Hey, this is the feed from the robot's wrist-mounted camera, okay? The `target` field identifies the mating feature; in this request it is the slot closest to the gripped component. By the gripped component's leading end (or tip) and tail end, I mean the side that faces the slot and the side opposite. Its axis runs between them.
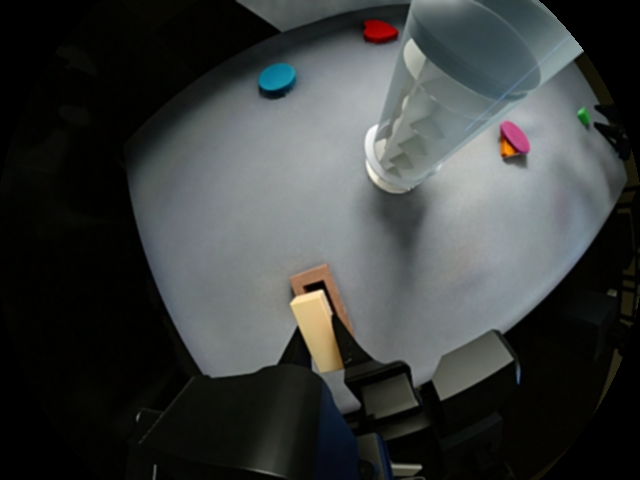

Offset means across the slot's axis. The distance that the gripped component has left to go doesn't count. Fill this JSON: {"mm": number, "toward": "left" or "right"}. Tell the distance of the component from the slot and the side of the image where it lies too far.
{"mm": 4.8, "toward": "right"}

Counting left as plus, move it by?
4.8 mm

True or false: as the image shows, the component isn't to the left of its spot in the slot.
True

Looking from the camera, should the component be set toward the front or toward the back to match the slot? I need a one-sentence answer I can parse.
It should be set toward the back.
